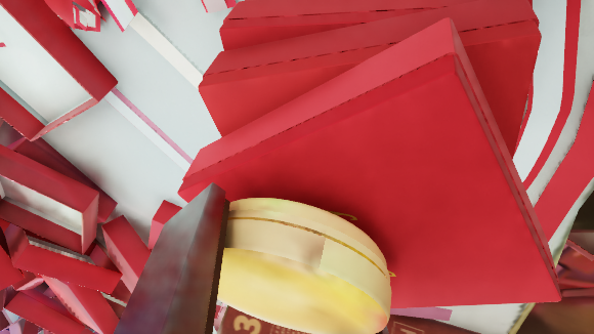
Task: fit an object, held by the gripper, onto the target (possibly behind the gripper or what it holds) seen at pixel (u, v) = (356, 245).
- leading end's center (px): [293, 248]
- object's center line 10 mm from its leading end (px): [285, 277]
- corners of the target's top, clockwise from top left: [173, 193], [457, 69], [565, 303], [318, 313]
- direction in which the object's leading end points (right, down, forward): [0.28, -0.78, 0.56]
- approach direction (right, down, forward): [0.27, -0.73, 0.63]
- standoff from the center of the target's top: 7 mm
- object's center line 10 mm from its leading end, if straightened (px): [286, 276]
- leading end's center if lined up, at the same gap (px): [354, 264]
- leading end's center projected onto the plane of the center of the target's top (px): [298, 229]

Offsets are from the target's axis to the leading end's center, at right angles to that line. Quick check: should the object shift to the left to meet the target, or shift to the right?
It should shift to the right.

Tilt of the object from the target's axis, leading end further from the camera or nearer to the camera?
nearer

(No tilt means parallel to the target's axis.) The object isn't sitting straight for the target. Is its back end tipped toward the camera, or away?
Away

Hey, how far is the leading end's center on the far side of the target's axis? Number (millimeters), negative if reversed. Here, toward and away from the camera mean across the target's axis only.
-2
